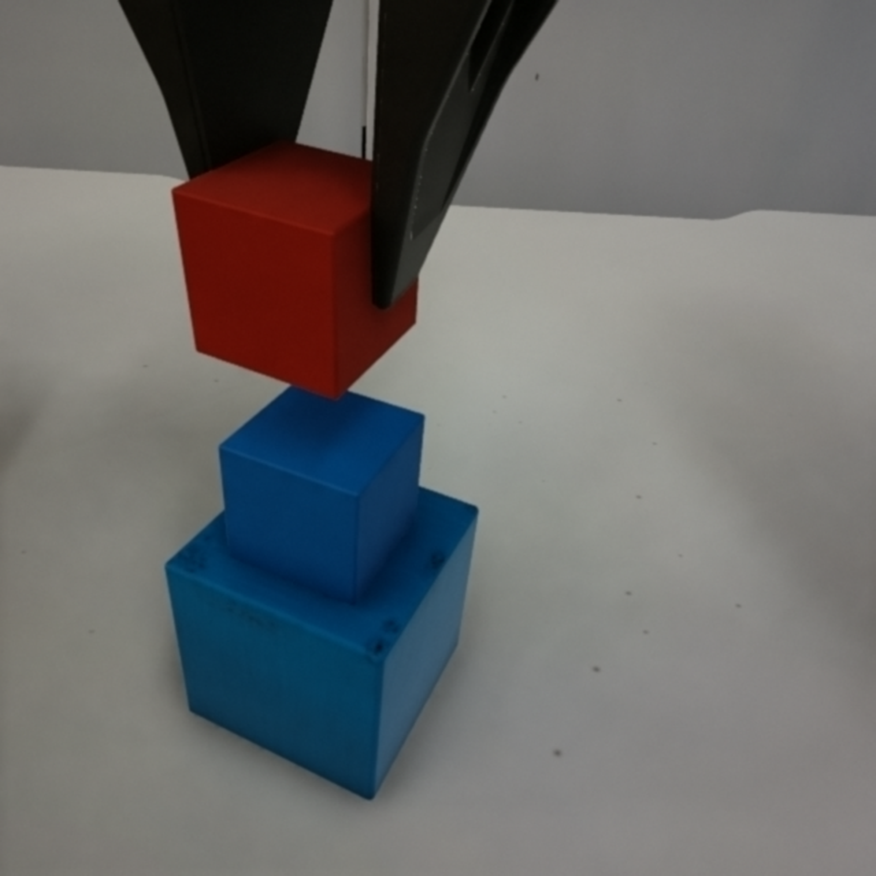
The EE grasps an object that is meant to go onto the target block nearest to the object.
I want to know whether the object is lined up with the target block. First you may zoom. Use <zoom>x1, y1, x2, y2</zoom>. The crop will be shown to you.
<zoom>0, 150, 520, 670</zoom>
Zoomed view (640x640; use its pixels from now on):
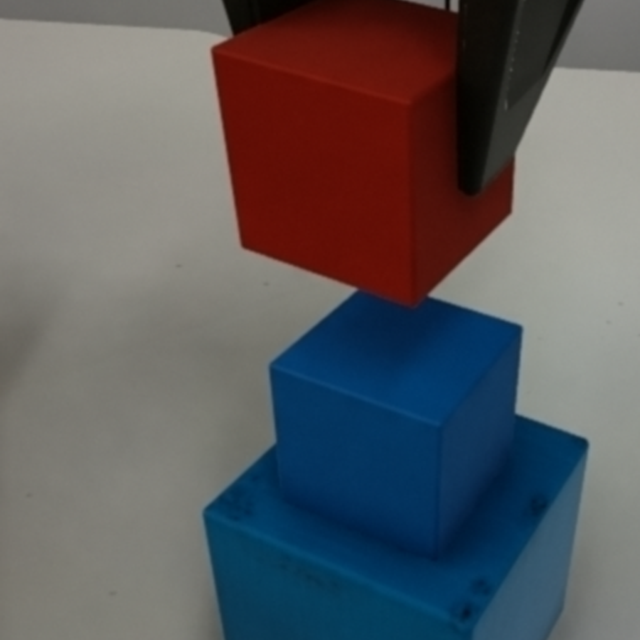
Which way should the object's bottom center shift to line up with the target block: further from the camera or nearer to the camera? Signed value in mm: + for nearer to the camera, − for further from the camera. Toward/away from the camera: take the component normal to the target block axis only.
1.9
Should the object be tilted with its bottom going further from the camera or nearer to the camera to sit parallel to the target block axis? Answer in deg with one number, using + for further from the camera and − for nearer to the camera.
-4
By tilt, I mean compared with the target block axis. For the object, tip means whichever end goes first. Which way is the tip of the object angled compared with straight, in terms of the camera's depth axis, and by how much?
Away from the camera, 4°
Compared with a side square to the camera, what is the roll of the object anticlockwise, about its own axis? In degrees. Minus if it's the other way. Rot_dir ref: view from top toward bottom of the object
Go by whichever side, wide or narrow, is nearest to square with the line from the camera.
-34
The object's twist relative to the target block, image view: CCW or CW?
CW
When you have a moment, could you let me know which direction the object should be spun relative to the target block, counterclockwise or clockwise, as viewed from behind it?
Counterclockwise
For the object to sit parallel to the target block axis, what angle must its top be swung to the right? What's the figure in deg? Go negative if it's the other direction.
1
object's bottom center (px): x=382, y=230
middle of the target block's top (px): x=402, y=342
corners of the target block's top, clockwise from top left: x=264, y=362, x=370, y=275, x=526, y=323, x=441, y=424
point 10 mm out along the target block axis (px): x=402, y=287
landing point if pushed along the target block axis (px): x=384, y=335
